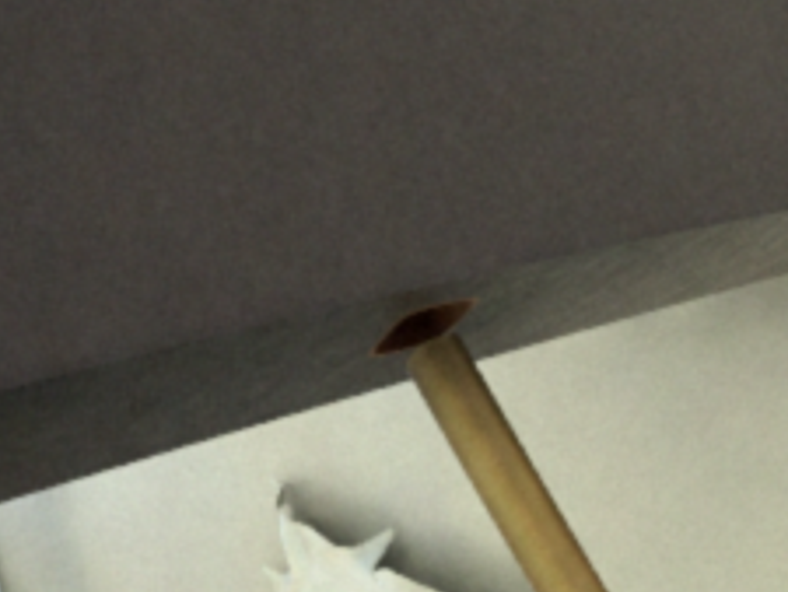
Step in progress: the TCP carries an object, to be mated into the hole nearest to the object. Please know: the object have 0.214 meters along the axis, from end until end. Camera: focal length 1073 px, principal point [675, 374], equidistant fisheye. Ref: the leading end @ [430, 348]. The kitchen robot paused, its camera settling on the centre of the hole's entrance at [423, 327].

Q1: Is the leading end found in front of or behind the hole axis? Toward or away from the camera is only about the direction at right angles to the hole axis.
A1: Behind
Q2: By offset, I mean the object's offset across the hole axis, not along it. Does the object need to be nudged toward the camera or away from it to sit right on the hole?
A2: Toward it
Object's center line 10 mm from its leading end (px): [490, 453]
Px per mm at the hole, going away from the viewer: 3.7
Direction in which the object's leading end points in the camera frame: [-0.52, -0.84, 0.15]
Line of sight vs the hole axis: 73 degrees
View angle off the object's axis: 74 degrees
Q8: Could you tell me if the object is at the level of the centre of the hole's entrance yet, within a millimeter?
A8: Yes
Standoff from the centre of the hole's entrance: 1 mm
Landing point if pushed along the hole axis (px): [427, 340]
